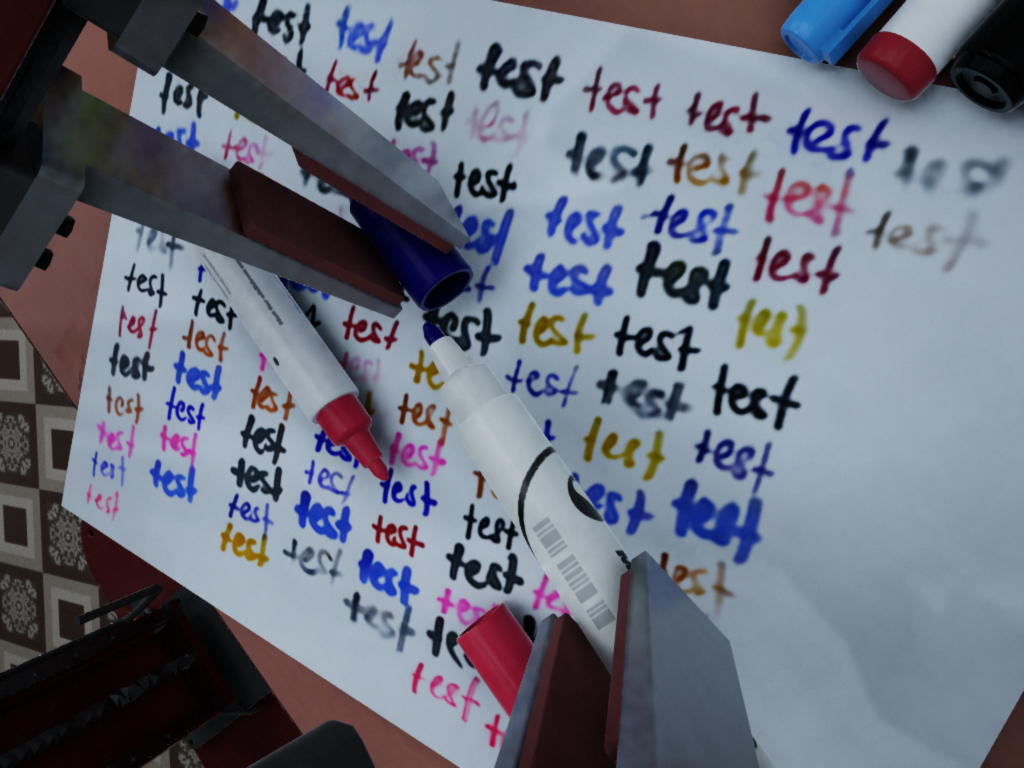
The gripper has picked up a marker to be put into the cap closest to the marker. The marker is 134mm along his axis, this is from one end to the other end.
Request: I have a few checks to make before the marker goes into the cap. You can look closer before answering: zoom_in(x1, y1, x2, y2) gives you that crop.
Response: zoom_in(300, 220, 530, 450)
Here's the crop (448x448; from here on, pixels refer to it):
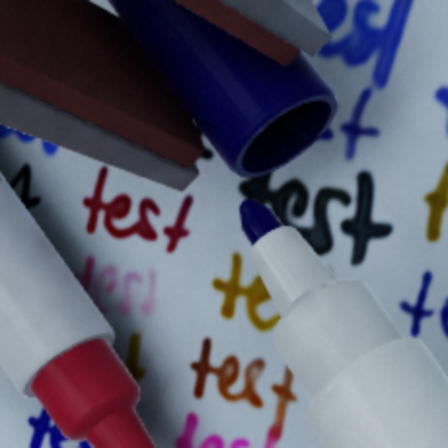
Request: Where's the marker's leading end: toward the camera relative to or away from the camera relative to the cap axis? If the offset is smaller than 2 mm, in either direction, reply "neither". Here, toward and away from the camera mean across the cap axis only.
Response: toward
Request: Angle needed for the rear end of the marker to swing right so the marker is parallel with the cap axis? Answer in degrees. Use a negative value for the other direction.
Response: 2
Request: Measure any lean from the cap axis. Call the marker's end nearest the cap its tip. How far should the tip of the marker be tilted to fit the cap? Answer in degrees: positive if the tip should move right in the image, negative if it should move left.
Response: -2°
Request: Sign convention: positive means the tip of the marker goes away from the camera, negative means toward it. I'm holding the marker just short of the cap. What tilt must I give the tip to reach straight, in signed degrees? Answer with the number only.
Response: -6
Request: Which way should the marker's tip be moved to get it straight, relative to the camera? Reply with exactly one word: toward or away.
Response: toward
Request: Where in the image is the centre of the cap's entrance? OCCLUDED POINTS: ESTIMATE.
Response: [286, 137]
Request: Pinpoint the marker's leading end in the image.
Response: [243, 199]
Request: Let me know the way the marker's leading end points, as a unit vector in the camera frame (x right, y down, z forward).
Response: [-0.54, -0.78, 0.30]
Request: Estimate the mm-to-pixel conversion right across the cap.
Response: 7.9
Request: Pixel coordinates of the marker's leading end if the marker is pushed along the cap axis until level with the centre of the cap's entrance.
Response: [215, 161]
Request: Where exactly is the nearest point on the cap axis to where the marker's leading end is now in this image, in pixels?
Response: [314, 173]
